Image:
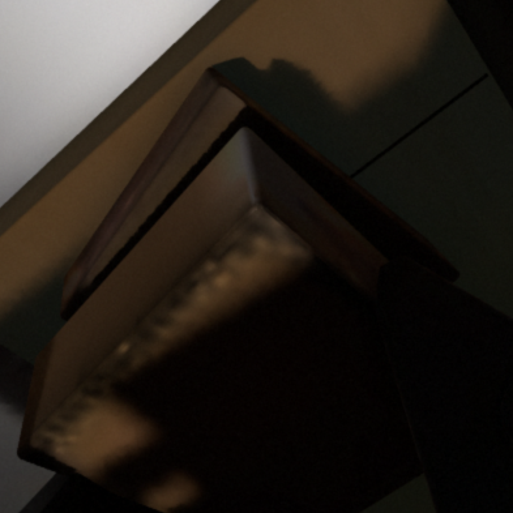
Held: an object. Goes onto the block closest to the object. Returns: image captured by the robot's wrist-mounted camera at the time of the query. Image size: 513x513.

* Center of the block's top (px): [261, 297]
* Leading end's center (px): [260, 339]
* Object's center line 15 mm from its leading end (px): [263, 414]
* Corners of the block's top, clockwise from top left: [221, 83], [463, 275], [285, 437], [53, 319]
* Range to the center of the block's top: 9.4 cm
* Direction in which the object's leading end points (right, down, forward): [-0.11, -0.61, 0.78]
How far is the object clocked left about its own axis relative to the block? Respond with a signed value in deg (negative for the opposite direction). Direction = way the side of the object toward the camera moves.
-6
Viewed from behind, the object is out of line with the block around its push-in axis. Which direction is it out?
Clockwise
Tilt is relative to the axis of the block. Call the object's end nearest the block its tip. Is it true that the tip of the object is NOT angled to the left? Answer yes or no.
no
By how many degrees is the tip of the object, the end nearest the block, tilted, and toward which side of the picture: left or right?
2° to the left
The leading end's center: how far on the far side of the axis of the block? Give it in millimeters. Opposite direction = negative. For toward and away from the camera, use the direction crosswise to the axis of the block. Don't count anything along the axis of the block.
1.3
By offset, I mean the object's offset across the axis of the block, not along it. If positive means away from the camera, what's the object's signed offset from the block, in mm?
+1.3 mm
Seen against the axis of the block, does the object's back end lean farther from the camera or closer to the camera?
Farther
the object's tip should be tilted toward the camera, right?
no
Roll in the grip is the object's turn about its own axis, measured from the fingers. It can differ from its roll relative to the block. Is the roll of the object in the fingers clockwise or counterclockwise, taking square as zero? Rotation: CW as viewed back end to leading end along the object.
Counterclockwise
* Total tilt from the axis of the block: 2°
